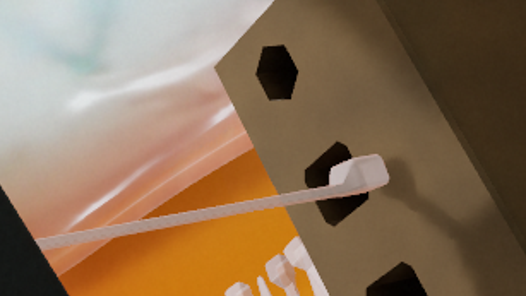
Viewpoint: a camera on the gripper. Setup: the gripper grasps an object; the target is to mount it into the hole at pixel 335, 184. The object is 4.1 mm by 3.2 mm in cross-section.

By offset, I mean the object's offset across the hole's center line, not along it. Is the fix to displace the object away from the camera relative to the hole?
Yes
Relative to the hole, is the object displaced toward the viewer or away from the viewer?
Toward the viewer
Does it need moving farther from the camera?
Yes.
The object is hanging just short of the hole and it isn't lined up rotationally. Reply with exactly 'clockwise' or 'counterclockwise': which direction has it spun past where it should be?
clockwise
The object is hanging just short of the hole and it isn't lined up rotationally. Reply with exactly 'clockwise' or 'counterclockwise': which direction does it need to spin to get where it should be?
counterclockwise
